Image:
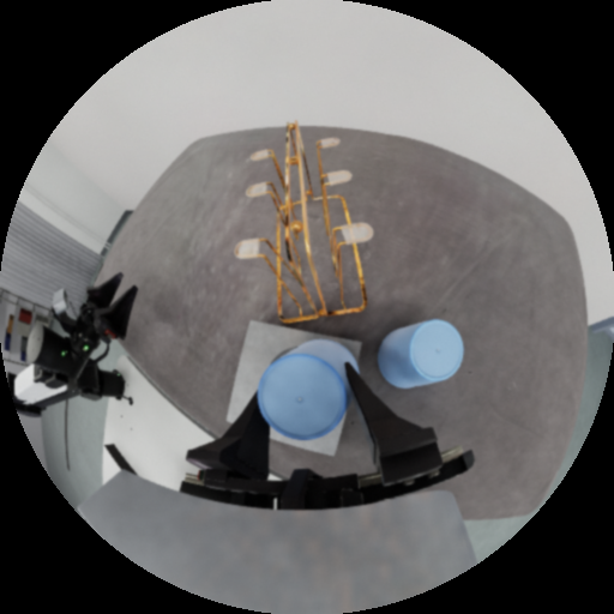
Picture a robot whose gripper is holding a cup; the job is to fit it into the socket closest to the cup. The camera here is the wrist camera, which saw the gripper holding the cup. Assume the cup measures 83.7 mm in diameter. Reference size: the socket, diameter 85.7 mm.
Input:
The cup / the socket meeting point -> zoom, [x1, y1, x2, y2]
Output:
[240, 250, 450, 460]
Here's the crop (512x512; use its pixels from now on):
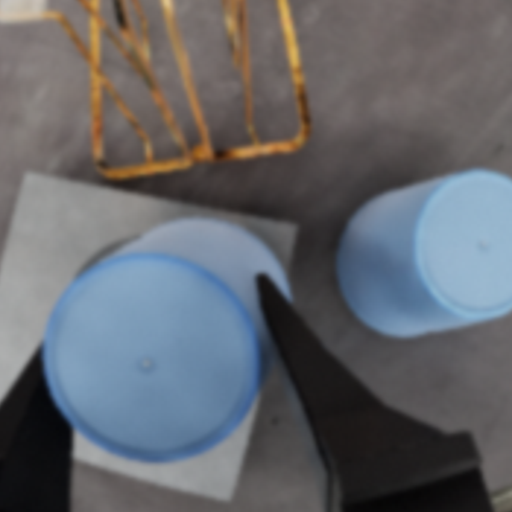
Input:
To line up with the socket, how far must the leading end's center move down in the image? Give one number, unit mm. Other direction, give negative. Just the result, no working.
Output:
7.1
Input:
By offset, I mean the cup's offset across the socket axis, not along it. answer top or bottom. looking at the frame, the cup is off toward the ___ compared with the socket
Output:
top
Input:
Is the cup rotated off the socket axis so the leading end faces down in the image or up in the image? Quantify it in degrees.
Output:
Up, 5.5 degrees
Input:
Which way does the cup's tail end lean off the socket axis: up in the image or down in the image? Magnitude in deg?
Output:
Down, 5.5 degrees
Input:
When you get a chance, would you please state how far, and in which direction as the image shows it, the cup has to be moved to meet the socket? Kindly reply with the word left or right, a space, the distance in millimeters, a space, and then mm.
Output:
left 24.4 mm
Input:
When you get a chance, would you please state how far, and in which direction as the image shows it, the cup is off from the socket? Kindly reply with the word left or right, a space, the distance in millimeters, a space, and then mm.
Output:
right 24.4 mm
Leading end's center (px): (197, 309)
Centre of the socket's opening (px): (147, 323)
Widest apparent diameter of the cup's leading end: 184 px
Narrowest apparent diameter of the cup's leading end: 179 px
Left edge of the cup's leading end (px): (107, 308)
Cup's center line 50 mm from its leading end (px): (180, 327)
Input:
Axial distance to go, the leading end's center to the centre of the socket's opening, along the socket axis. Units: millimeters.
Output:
Unclear from nearly end-on: about 0 to 26 mm. A side view would settle it.
